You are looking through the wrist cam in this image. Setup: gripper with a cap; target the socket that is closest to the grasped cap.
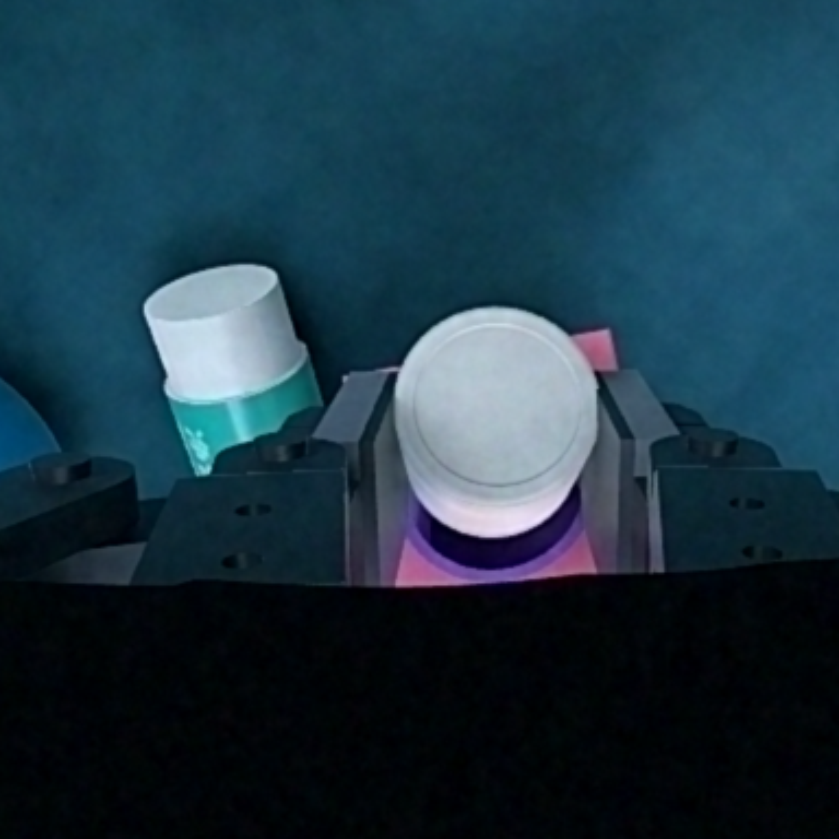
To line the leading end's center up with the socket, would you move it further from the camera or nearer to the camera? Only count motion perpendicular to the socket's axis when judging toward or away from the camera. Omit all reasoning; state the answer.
nearer
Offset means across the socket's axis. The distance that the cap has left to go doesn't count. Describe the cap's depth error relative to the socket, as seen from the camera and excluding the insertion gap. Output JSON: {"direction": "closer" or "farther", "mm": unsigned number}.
{"direction": "farther", "mm": 3.6}
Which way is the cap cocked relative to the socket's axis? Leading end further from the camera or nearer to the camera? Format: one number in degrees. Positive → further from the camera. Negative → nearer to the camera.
17
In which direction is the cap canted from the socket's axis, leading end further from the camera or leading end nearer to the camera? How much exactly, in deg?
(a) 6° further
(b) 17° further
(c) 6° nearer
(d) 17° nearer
b
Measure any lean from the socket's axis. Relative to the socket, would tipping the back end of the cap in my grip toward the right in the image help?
No
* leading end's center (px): (491, 451)
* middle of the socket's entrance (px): (495, 487)
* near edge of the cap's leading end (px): (517, 533)
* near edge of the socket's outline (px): (522, 564)
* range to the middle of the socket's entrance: 15.8 cm
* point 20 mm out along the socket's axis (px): (472, 422)
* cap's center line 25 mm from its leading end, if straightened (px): (461, 360)
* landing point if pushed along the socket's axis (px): (496, 463)
